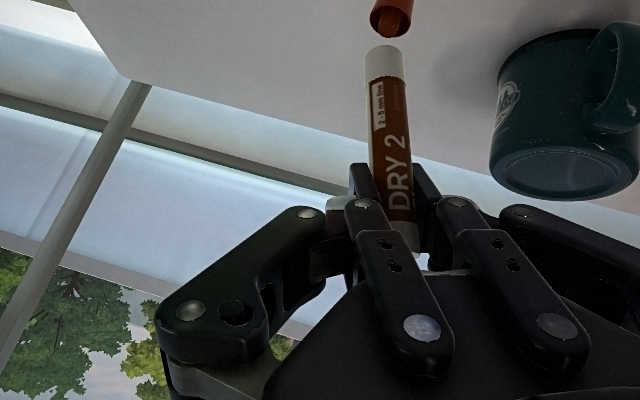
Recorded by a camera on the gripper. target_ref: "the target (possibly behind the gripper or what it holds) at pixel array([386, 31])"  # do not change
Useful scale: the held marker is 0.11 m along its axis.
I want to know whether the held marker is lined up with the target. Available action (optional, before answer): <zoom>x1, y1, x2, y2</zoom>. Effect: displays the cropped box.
<zoom>330, 10, 450, 130</zoom>
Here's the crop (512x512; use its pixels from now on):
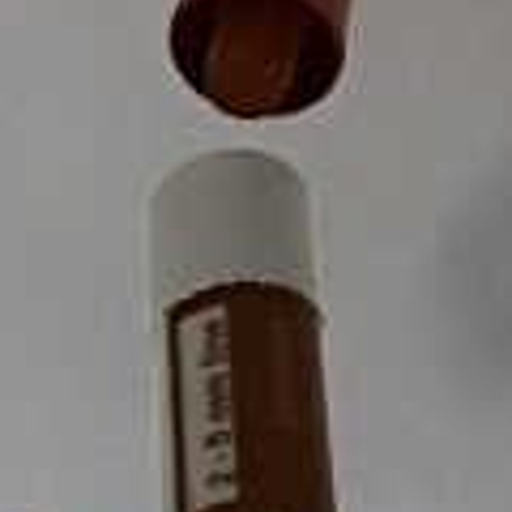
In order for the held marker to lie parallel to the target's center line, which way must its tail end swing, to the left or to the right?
left
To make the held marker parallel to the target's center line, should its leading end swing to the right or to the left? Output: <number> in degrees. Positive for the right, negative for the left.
16
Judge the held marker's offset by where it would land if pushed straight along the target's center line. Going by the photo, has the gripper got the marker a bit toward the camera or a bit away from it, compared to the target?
A bit away from the camera, 5.1 mm.
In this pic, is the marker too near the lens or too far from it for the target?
Too far
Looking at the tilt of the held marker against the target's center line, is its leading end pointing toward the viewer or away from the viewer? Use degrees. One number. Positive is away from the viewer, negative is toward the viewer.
3
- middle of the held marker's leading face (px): [226, 206]
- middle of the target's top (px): [242, 90]
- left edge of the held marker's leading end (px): [142, 202]
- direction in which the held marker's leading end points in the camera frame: [0.00, -0.93, 0.38]
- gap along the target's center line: 10.5 mm
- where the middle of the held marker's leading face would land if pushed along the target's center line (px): [248, 129]
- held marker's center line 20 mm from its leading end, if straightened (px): [181, 362]
